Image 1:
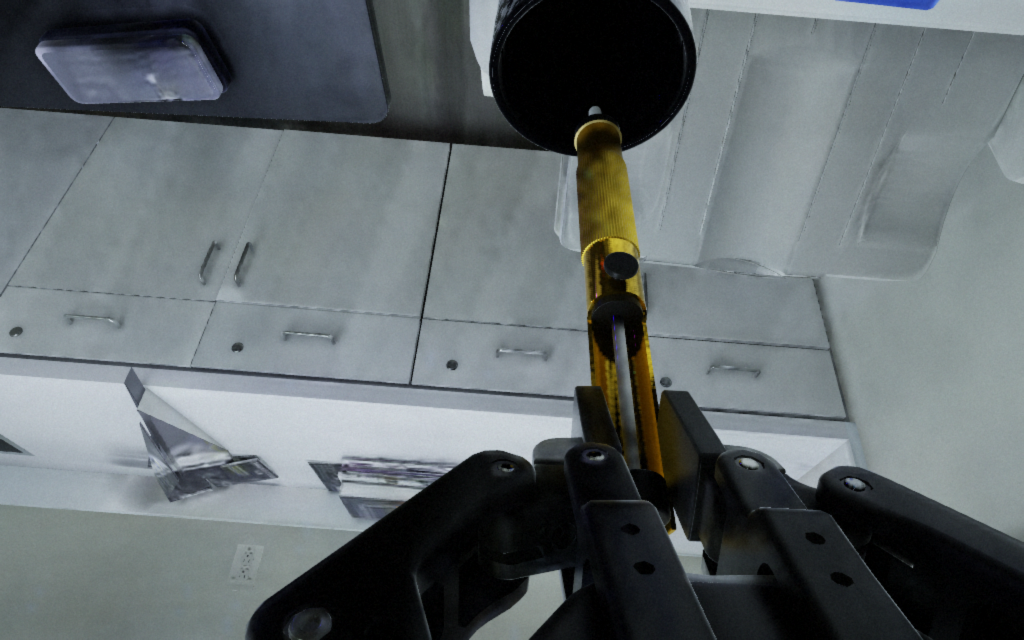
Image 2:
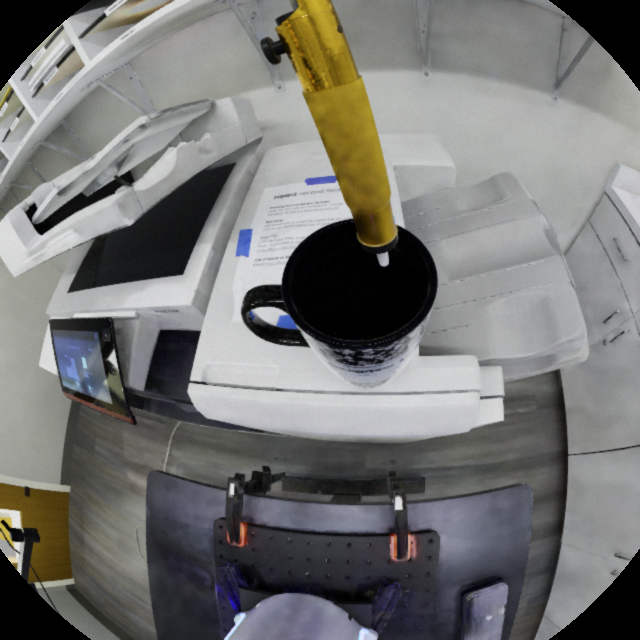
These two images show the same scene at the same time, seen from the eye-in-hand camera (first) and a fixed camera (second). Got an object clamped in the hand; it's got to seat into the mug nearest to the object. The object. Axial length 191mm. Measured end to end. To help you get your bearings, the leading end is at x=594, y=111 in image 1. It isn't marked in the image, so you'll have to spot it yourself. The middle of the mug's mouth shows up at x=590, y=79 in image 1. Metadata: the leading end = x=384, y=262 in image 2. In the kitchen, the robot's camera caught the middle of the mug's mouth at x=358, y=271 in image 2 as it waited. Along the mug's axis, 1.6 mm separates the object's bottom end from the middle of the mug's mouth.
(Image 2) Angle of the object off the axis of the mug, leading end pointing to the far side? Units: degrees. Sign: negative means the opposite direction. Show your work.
If it were straight, the object would be seen about 38° from end-on
It's seen about 40° from end-on
Its back end leans 40 - 38 = 2° to the far side, so its leading end points to the near side
Final answer: -2
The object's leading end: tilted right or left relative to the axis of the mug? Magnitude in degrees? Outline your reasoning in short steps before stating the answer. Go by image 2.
Leading end at x=384, y=262
50 mm back along its center line: x=365, y=187
If it were straight, that would be at x=382, y=188
The difference has a component of 16.8 px left
At about 2.45 px/mm, that's 16.8 / 2.45 = 6.9 mm
Its back end leans asin(6.9 / 50) = 8° that way, so its leading end points right
Final answer: Right, 8°
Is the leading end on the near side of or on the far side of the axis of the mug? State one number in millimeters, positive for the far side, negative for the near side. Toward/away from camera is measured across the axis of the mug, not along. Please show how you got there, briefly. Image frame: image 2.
Image 2: leading end at x=384, y=262, mug at x=358, y=271
Image 1: leading end at x=594, y=111, mug at x=590, y=79
Let g be the gap along the axis, d the offset away from image 2's camera, and s the offset to the right in image 2
s ≈ 14.5 mm
In image 2 it looks 3.0 mm out along the axis: 0.59 g + 0.8 d - 0.07 s = 3.0
In image 1 it looks 2.1 mm across the axis (right is positive): 0.99 d - 0.11 s = 2.1
Solving: g = 1.7 mm, d = 3.7 mm
Final answer: 3.7
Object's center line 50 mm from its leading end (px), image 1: x=602, y=178
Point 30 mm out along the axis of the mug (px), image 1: x=589, y=126
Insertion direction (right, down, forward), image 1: [0.08, -0.83, 0.55]
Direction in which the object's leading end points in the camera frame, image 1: [0.03, -0.75, 0.66]
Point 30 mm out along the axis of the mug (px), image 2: x=352, y=233
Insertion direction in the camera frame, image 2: [0.20, 0.44, 0.88]
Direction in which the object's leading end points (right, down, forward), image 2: [0.33, 0.46, 0.82]
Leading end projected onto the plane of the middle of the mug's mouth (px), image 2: x=384, y=264
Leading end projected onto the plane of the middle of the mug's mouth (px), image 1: x=594, y=108
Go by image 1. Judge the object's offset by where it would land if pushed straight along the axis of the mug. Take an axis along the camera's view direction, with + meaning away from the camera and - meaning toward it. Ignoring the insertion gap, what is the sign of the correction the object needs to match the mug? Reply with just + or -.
-
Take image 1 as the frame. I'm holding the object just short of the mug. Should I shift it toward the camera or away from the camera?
I should shift it toward the camera.
